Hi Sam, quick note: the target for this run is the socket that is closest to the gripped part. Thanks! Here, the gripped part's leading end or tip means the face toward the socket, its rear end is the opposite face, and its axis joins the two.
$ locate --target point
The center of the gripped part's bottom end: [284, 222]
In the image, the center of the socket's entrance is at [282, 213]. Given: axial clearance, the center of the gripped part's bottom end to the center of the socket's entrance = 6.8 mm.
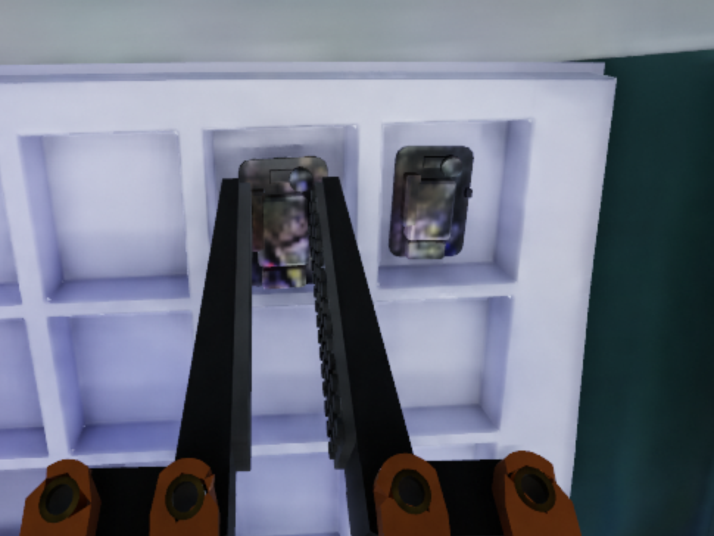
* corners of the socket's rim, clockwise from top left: [201, 129], [359, 123], [355, 290], [212, 296]
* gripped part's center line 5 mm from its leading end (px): [285, 227]
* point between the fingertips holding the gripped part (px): [280, 211]
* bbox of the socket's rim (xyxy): [201, 123, 359, 296]
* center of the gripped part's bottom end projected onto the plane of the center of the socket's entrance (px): [282, 214]
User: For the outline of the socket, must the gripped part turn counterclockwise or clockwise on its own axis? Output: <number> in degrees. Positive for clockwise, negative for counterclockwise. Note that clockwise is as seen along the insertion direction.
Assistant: 1
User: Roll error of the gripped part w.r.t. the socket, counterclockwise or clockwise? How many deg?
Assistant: counterclockwise, 1°
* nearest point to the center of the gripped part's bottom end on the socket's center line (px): [284, 221]
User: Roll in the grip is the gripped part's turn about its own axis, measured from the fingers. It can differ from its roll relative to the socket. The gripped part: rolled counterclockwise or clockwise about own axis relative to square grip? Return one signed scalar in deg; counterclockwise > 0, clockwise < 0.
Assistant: 2
